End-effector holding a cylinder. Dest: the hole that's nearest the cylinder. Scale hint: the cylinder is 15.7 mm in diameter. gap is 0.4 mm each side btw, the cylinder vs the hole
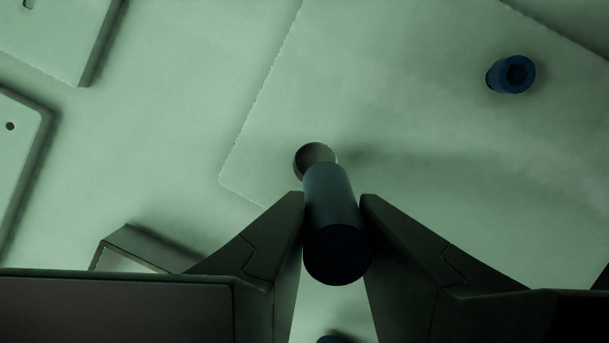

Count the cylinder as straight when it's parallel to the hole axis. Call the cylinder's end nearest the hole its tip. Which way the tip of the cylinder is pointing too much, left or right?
It points too much to the left.

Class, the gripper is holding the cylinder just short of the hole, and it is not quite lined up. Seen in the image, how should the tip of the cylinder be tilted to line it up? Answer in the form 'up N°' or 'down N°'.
down 8°

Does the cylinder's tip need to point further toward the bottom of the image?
Yes

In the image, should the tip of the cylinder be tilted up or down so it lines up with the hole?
down

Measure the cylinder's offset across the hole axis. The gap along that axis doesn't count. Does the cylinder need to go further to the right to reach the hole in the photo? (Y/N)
N

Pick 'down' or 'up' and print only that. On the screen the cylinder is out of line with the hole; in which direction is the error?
down

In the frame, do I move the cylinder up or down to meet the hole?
up
